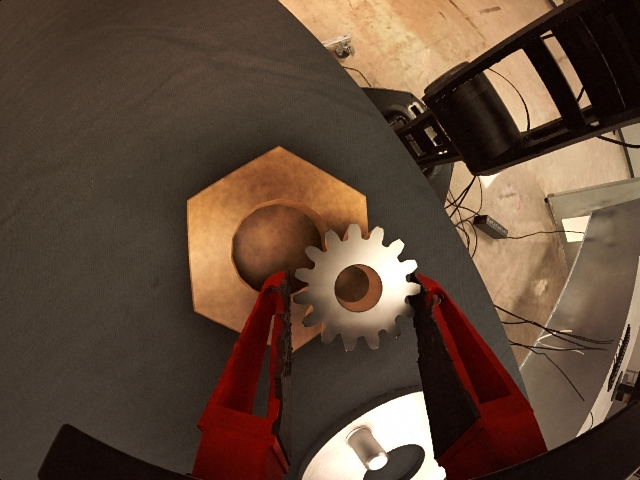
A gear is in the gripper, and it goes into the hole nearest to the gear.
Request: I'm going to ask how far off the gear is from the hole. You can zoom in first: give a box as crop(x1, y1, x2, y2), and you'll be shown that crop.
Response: crop(150, 120, 450, 420)
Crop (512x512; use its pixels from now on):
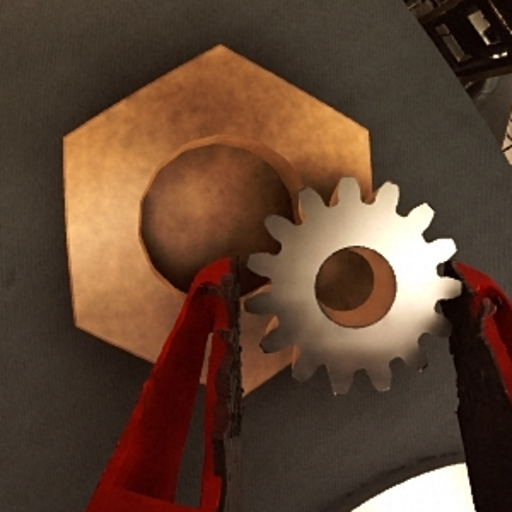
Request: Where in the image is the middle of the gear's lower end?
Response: (343, 280)
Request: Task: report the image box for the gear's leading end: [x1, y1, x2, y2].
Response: [256, 192, 428, 365]
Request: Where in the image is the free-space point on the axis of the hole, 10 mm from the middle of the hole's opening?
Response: (234, 223)
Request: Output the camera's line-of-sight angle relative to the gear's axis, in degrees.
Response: 6°
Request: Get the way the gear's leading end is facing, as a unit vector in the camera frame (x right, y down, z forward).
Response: [0.02, 0.11, 0.99]
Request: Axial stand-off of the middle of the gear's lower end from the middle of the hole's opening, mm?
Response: Can't tell exactly from nearly end-on: about 2 to 15 mm. A look from the side would settle it.
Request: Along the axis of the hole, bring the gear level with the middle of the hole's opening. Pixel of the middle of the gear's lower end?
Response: (331, 276)
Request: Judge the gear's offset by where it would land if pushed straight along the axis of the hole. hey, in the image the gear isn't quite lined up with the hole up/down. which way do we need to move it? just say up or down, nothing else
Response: up
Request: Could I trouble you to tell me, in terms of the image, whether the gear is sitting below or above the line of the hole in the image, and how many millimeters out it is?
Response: Below, 5.9 mm
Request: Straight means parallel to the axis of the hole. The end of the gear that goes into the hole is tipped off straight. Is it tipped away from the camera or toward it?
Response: away
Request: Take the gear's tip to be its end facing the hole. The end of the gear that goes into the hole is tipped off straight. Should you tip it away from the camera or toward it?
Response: toward
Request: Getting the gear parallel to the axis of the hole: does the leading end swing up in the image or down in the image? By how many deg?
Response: 0°
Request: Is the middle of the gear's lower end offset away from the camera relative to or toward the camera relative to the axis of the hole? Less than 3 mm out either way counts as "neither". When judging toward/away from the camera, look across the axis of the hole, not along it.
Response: away
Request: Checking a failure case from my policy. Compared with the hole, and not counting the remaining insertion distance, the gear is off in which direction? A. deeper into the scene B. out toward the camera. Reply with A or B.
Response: A
